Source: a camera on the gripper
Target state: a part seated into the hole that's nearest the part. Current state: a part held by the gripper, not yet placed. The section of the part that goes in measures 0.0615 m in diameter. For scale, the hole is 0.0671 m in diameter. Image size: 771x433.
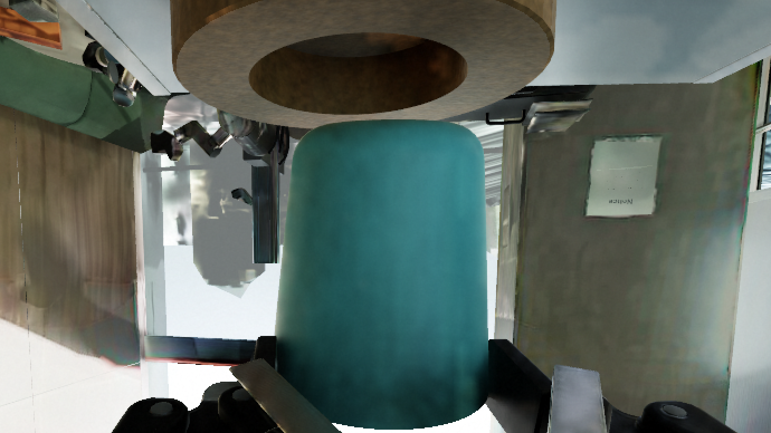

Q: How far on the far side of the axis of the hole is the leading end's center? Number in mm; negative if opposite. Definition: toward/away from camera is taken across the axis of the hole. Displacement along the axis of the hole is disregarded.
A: -3.0
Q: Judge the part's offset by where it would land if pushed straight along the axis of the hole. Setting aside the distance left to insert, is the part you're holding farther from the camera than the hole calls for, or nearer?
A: Nearer
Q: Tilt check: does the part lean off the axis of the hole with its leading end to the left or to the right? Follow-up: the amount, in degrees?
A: Right, 1 degree
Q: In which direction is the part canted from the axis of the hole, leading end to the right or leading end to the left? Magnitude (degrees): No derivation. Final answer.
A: Right, 1 degree
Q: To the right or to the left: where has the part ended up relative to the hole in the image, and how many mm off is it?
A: To the right, 9.8 mm
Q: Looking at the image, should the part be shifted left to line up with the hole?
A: Yes
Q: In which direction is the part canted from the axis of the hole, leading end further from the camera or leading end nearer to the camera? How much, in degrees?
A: Nearer, 10 degrees
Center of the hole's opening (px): (356, 82)
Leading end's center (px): (387, 125)
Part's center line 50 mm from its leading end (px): (380, 284)
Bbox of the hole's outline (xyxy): [248, 32, 467, 114]
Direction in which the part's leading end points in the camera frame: [0.00, -0.96, -0.28]
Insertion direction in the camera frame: [0.00, -0.99, -0.11]
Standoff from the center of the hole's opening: 14.3 mm
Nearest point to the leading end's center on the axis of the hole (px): (355, 129)
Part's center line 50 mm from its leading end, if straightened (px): (384, 287)
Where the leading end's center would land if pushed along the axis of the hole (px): (387, 77)
